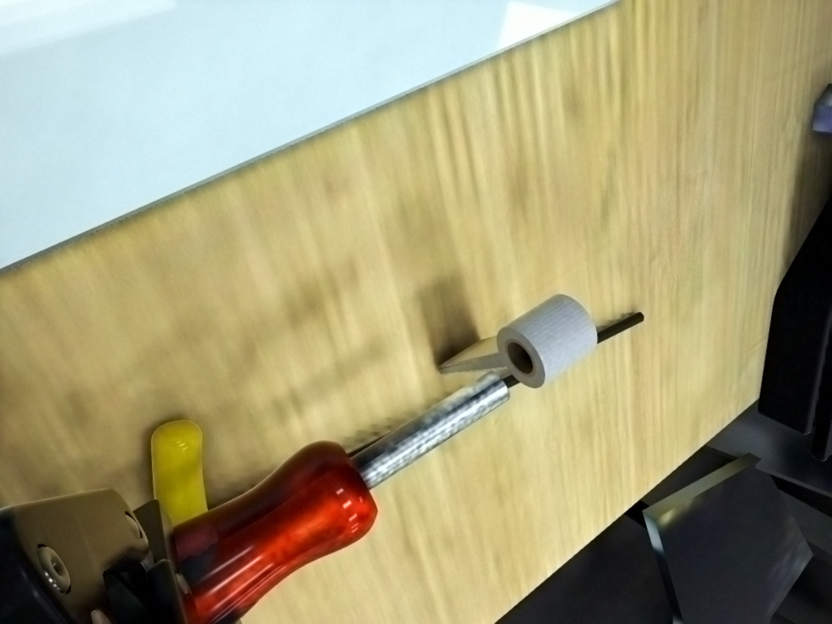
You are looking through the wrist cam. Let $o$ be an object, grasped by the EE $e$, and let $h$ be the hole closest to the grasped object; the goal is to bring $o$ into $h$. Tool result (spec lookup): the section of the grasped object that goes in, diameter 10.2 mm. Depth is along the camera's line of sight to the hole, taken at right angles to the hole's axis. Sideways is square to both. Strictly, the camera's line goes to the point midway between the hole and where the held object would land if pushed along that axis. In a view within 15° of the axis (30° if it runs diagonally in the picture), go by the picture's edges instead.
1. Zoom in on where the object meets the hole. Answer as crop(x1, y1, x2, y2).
crop(350, 250, 570, 470)
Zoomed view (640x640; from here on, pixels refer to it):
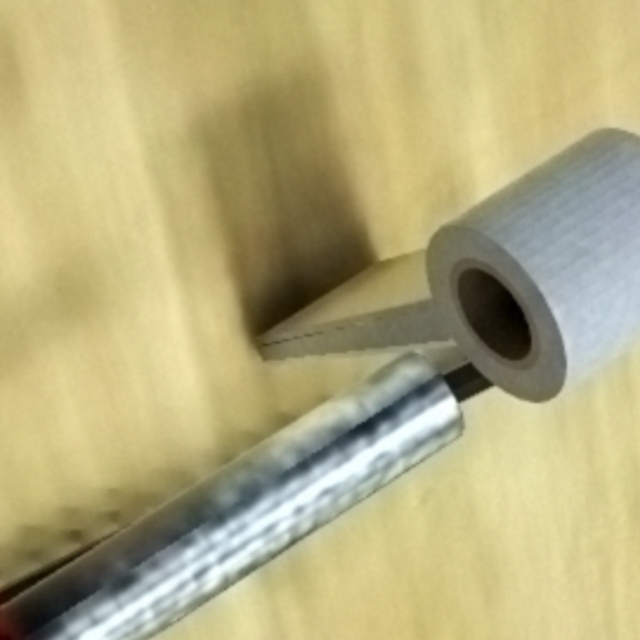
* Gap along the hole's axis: 10.9 mm
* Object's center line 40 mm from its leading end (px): (103, 603)
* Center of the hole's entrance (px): (493, 314)
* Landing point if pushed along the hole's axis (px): (512, 340)
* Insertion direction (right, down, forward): [0.79, -0.45, 0.41]
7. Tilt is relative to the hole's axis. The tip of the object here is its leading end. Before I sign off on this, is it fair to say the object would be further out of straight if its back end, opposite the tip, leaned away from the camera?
Yes
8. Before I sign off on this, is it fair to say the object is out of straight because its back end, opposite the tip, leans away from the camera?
Yes
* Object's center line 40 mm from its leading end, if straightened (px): (117, 606)
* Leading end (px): (434, 392)
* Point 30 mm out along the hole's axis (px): (271, 462)
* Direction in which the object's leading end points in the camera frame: [0.83, -0.47, 0.29]
